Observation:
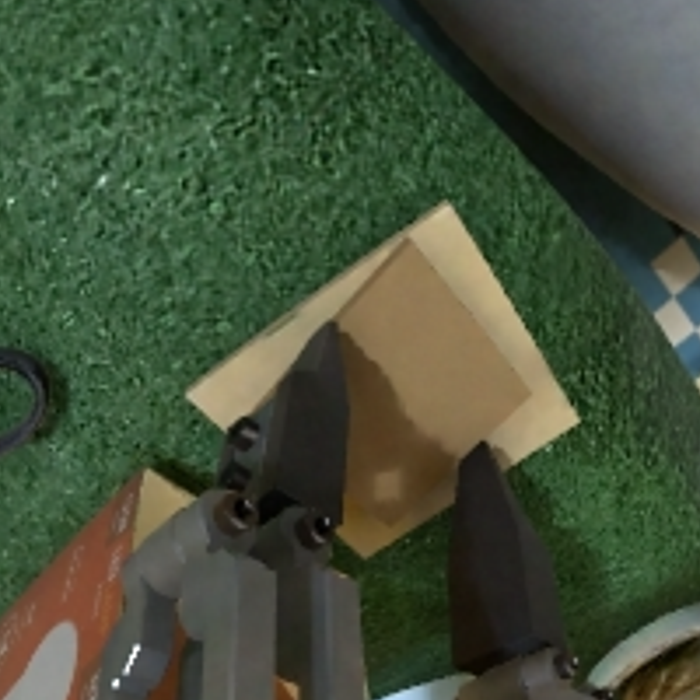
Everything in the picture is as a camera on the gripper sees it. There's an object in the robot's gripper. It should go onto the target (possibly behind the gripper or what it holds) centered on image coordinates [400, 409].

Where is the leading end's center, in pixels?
(395, 393)
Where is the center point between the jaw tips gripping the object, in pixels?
(404, 384)
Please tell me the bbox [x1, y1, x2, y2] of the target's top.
[182, 202, 587, 560]
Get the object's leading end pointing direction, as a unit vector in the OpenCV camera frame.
[-0.23, -0.51, 0.83]
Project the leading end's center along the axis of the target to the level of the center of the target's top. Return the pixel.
(394, 390)
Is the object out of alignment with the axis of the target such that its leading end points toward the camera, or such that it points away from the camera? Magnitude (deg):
Away, 2°
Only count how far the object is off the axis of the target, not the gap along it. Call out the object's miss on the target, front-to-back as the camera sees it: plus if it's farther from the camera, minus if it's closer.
-5.8 mm
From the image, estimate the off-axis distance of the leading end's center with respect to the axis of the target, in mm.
5.8 mm
